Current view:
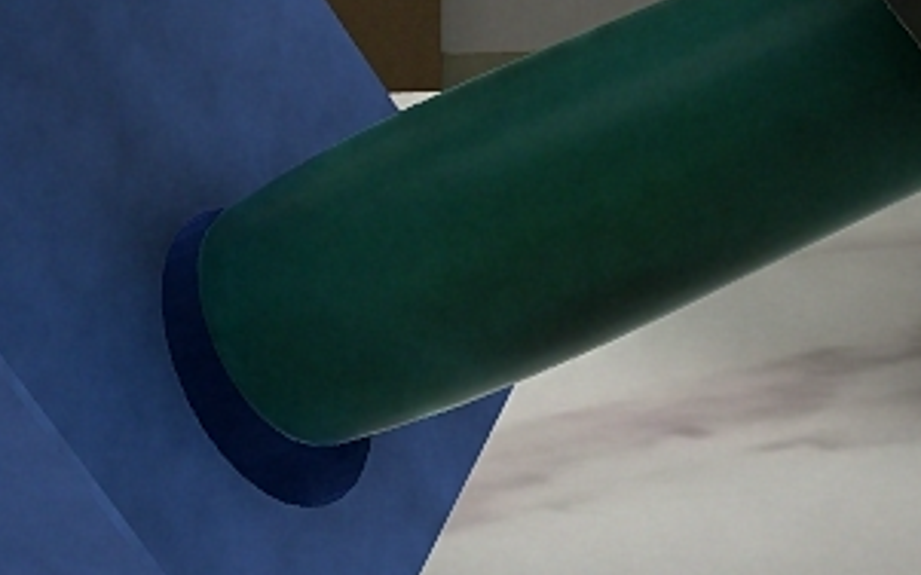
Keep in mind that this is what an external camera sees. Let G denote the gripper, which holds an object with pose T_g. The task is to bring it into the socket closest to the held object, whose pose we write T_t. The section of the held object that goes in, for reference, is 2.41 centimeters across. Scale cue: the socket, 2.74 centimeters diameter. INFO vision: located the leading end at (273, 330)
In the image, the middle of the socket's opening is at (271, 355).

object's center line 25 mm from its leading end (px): (516, 214)
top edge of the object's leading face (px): (218, 213)
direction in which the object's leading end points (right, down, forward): [-0.79, 0.39, 0.47]
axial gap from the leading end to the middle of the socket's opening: 2.8 mm
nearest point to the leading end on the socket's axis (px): (295, 344)
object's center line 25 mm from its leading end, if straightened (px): (511, 219)
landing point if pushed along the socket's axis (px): (249, 341)

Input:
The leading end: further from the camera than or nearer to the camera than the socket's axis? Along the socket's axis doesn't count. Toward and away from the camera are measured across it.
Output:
nearer

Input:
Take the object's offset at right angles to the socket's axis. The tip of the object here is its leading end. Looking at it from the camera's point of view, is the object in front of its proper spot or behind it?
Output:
front

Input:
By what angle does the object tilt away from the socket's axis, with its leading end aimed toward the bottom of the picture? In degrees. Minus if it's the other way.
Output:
0.5

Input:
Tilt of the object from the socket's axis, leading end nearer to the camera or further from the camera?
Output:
nearer
